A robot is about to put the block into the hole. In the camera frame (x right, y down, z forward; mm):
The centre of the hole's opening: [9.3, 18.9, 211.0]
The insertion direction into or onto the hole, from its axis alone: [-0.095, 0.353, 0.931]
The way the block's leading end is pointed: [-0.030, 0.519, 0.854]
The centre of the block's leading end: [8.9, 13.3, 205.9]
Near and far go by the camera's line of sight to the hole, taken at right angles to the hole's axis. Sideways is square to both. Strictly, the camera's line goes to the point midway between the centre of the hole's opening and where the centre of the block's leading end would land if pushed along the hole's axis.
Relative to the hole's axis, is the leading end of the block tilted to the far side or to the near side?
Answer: Near side

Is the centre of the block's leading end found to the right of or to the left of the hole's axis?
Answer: Left

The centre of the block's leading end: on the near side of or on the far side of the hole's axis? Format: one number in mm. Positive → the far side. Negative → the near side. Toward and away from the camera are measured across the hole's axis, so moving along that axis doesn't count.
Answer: 2.7

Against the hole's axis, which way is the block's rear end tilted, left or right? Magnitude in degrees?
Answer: 8° left
